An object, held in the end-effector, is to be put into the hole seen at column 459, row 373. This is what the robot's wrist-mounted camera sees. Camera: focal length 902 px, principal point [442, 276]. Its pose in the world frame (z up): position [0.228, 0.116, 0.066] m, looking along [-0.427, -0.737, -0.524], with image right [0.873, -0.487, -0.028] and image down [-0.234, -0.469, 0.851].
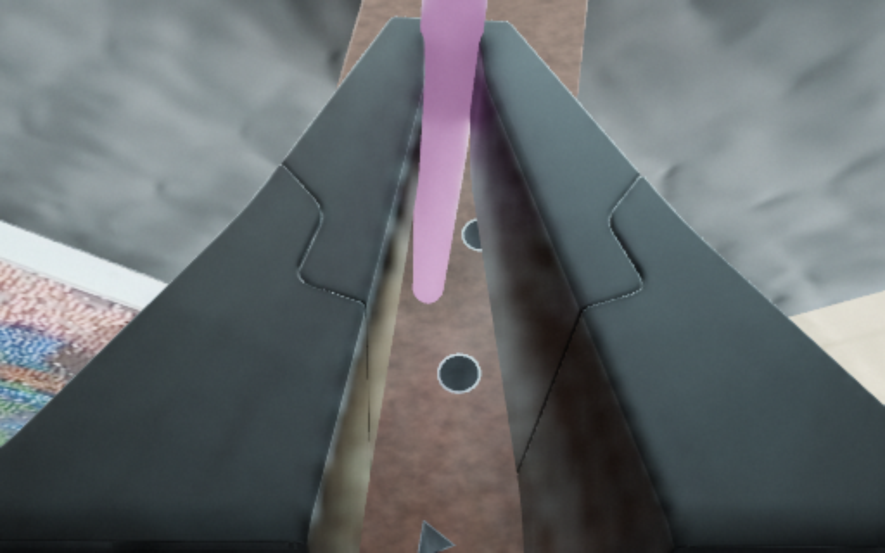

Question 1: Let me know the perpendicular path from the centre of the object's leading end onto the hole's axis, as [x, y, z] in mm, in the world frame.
[4.8, -2.4, 9.8]
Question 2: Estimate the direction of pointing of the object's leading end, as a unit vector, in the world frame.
[-0.54, -0.84, -0.03]
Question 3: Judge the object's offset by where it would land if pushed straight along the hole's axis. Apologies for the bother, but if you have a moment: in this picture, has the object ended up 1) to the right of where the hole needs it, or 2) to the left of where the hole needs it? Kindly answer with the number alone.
2
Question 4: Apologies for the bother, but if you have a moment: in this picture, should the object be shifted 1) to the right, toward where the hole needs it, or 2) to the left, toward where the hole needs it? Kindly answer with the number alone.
1
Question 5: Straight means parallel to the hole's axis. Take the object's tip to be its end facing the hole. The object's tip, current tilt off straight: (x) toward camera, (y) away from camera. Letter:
y
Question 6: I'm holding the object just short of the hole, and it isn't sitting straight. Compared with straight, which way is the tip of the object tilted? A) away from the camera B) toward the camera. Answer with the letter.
A
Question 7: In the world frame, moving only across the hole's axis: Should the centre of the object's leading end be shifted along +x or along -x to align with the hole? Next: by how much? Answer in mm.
4.8 mm +x
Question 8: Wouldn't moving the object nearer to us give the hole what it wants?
Yes
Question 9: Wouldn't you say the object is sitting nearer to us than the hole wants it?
No
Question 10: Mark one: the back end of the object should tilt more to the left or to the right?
left
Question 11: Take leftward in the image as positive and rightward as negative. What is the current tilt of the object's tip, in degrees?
5.7°
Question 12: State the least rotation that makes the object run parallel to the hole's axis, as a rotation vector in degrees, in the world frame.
[-2, 1, 6]
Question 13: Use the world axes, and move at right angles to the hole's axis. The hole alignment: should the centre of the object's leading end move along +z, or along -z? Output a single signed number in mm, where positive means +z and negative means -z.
9.8
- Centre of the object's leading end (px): [427, 291]
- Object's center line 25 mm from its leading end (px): [434, 212]
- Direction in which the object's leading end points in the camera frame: [-0.06, 0.49, 0.87]
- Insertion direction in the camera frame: [0.04, 0.52, 0.85]
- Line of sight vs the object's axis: 28.8°
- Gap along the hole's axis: 12.9 mm
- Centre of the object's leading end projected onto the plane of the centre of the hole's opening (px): [431, 326]
